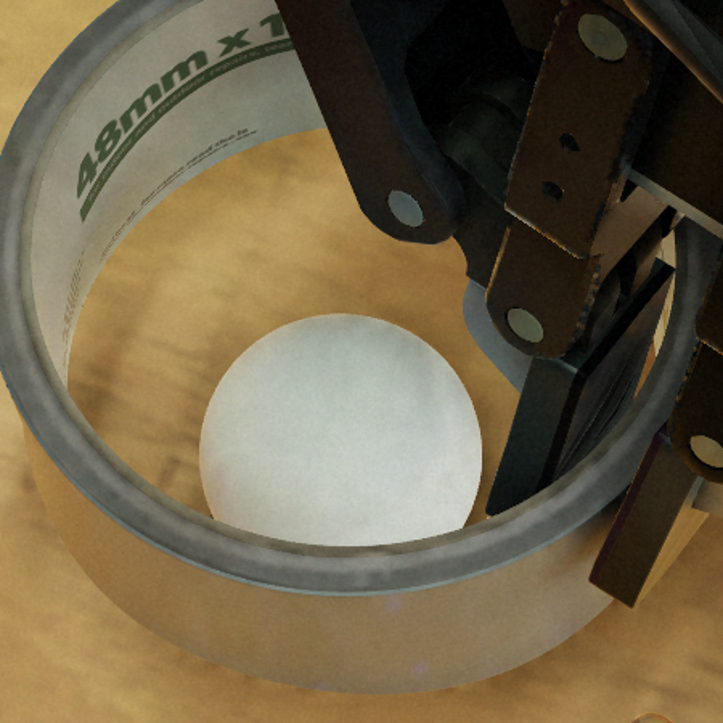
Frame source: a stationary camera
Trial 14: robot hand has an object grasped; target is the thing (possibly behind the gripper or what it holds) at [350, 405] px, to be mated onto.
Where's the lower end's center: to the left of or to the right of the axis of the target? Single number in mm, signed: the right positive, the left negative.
0.9

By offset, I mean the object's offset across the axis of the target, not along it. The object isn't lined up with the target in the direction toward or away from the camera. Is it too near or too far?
Too far

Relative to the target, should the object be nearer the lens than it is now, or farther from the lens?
Nearer

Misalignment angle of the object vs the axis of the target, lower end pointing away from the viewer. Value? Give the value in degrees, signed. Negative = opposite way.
1.9

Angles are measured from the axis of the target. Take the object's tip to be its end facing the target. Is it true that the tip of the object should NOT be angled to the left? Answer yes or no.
no
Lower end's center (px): (362, 378)
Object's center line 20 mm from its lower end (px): (357, 323)
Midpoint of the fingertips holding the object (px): (608, 507)
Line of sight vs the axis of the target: 21.8 degrees
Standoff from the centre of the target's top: 5.9 mm
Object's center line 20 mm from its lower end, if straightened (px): (373, 321)
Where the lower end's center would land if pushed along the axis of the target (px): (359, 395)
